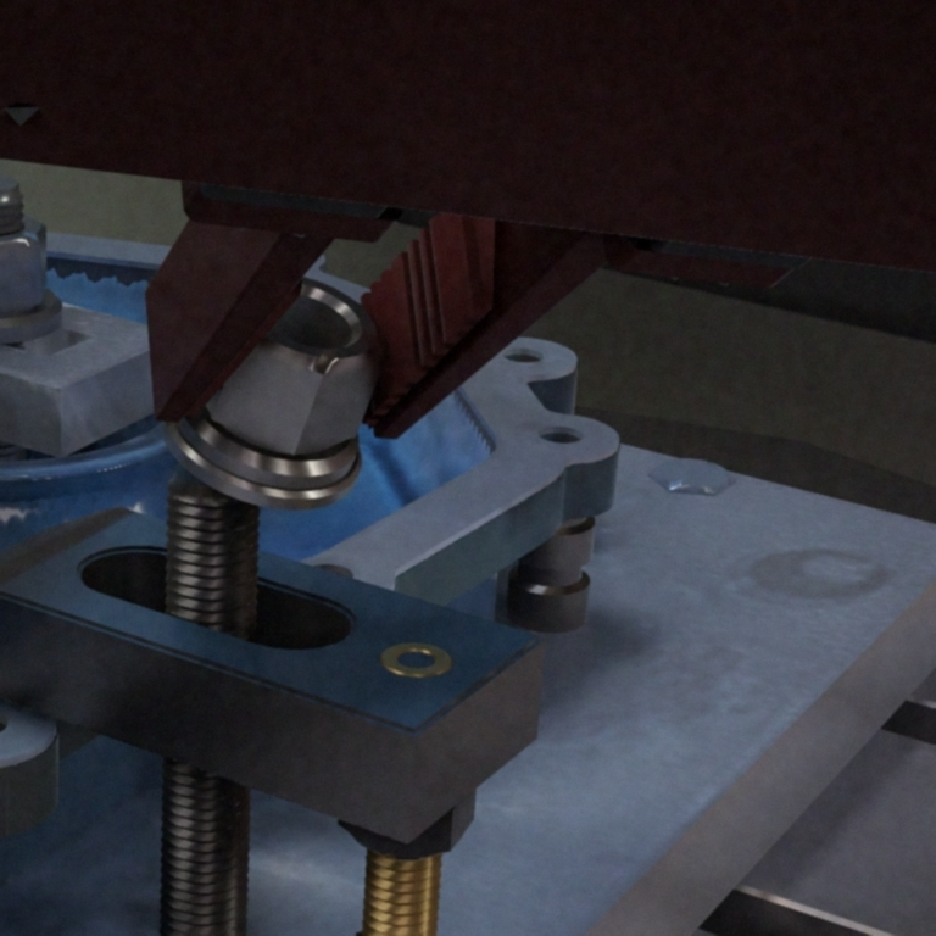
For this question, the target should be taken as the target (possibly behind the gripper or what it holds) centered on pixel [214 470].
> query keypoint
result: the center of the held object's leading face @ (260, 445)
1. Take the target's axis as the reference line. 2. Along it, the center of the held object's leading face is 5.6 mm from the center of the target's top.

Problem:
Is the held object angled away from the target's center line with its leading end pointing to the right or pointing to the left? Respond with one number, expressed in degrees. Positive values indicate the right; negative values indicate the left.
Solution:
-15
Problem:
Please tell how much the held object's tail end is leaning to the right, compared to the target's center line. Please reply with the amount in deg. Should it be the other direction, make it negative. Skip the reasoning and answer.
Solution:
15
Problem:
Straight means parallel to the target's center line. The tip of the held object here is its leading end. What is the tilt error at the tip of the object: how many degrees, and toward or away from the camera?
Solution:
12° away from the camera
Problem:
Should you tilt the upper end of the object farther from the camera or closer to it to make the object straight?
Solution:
farther
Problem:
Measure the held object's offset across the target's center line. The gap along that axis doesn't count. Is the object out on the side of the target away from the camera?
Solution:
No
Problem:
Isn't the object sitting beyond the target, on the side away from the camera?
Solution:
No
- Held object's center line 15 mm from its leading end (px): (287, 368)
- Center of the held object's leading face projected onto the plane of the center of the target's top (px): (259, 479)
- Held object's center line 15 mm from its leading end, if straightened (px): (262, 355)
